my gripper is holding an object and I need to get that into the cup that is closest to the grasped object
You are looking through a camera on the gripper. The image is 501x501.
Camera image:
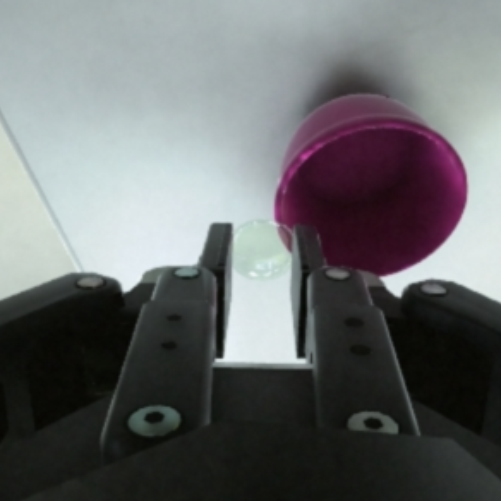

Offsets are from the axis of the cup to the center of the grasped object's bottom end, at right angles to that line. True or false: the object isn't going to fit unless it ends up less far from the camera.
False
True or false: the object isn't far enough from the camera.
True
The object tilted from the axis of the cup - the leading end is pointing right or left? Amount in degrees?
right, 2°
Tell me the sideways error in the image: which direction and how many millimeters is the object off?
Left, 32.7 mm
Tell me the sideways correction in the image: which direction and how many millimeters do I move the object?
Right, 32.7 mm
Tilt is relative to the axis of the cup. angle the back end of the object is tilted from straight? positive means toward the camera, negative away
+6°
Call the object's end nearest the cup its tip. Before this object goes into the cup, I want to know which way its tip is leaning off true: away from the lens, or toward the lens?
Away from the lens
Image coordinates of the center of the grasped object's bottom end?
[262, 244]
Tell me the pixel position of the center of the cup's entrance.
[371, 209]
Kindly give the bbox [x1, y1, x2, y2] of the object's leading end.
[228, 216, 295, 271]
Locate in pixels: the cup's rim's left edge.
[282, 227]
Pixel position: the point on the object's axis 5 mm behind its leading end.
[262, 255]
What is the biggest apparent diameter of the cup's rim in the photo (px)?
185 px
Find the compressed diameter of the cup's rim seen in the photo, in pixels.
143 px
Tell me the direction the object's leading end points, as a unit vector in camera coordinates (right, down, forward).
[-0.03, -0.58, 0.81]
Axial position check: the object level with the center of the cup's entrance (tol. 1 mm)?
no
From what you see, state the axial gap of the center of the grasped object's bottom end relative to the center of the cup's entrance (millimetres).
15.5 mm
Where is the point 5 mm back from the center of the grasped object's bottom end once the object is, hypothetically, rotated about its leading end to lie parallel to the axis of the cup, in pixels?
[263, 256]
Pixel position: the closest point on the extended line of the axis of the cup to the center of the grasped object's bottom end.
[382, 241]
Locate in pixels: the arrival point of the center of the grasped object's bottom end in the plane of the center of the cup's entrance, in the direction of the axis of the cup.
[259, 211]
